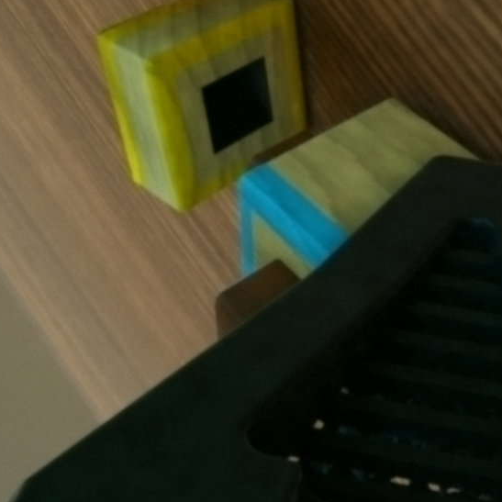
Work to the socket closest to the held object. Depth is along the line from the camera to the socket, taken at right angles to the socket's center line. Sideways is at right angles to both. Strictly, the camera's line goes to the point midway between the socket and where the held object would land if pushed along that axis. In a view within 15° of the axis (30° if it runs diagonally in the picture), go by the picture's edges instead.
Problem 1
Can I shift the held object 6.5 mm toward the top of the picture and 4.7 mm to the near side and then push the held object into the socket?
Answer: No. Swing the held object's rear end 9 deg toward the top of the picture and 4 deg to the near side, pivoting on its leading end. Then make that move, and slide it straight in.
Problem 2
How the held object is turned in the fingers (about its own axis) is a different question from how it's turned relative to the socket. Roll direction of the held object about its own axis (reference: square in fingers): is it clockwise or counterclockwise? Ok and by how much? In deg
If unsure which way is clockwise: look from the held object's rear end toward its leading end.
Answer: clockwise, 1 deg
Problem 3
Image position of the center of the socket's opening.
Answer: (239, 105)
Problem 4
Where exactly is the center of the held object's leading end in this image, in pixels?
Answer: (274, 167)
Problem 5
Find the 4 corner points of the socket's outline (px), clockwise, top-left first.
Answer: (200, 87), (264, 55), (274, 121), (213, 155)
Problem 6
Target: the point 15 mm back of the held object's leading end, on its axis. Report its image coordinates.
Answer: (330, 215)
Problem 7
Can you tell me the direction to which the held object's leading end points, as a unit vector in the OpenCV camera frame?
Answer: [-0.68, -0.50, 0.53]
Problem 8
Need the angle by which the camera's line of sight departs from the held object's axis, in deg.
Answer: 54 deg
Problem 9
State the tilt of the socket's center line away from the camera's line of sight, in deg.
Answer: 45 deg
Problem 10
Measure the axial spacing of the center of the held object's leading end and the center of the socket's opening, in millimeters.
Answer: 10.3 mm
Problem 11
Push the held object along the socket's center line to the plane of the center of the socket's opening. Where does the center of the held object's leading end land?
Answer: (237, 145)
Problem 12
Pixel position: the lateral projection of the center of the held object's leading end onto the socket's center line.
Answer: (277, 125)
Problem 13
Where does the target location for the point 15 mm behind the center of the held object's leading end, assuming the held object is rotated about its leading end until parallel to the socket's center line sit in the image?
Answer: (335, 202)
